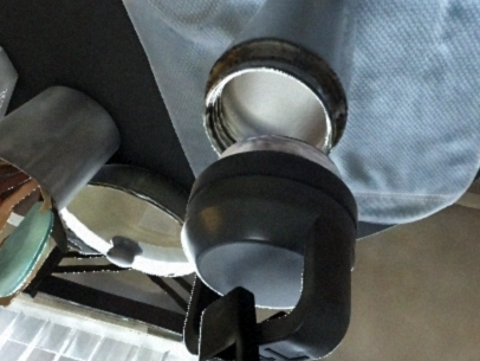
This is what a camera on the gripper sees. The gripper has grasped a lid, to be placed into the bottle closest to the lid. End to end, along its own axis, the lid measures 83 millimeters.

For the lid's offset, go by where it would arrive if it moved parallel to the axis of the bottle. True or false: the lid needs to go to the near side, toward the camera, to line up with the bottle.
True
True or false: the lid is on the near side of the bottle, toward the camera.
False
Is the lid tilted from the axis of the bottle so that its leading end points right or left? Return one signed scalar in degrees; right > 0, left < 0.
-5
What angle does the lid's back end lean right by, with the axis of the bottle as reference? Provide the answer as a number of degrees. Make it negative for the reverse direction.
5
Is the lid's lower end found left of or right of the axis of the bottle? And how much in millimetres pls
Right, 14.8 mm
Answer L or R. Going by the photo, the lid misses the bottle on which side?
R
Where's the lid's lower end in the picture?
[276, 188]
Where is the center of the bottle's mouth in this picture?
[266, 133]
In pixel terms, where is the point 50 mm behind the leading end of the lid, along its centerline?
[263, 274]
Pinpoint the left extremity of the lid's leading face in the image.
[213, 171]
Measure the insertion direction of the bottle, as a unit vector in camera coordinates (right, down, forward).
[0.21, -0.71, 0.67]
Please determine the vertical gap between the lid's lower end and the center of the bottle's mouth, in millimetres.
26.7 mm
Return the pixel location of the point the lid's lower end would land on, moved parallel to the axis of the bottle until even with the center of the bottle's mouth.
[285, 156]
